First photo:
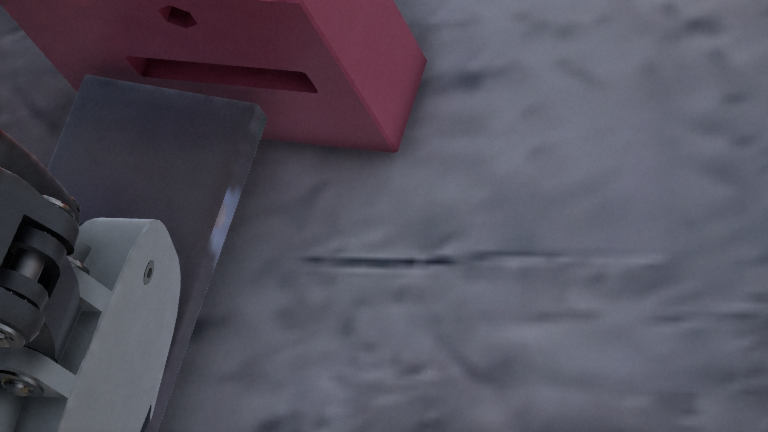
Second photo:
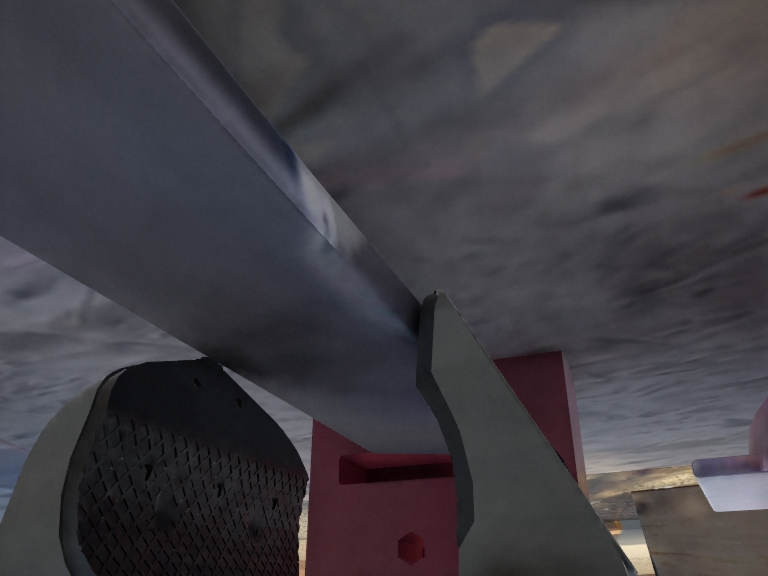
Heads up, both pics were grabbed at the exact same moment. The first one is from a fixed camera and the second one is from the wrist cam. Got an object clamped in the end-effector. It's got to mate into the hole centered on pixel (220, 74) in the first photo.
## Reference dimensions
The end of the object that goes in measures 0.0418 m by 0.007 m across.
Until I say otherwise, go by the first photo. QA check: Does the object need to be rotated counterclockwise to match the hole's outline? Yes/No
Yes
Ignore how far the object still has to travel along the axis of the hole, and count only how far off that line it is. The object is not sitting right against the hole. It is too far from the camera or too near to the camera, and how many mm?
Too far from the camera, by 9.9 mm.
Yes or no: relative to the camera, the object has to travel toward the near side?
Yes
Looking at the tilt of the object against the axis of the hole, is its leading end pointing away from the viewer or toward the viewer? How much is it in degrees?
toward, 0.7 deg
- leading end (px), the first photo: [176, 92]
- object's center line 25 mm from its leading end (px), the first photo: [136, 196]
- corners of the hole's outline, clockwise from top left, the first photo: [123, 55], [305, 72], [319, 93], [140, 76]
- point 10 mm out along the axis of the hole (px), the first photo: [204, 115]
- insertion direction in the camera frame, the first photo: [0.28, -0.88, 0.39]
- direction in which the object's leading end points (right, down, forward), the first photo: [0.29, -0.88, 0.37]
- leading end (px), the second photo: [446, 442]
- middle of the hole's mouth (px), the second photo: [409, 464]
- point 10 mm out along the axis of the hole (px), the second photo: [396, 456]
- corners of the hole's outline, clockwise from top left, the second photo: [339, 455], [485, 442], [487, 474], [338, 485]
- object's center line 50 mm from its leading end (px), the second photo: [376, 384]
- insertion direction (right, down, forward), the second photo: [0.37, 0.42, 0.83]
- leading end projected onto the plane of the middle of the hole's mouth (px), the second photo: [449, 444]
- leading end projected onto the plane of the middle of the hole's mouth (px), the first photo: [181, 80]
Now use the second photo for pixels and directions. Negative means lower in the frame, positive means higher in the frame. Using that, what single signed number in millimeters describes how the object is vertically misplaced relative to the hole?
+4.3 mm
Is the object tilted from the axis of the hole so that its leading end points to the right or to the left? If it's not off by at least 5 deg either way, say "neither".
neither
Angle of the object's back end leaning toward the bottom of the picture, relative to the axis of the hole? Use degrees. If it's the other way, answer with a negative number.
-0.5
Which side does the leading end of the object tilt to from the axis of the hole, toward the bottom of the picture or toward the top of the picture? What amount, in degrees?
down, 0.5 deg
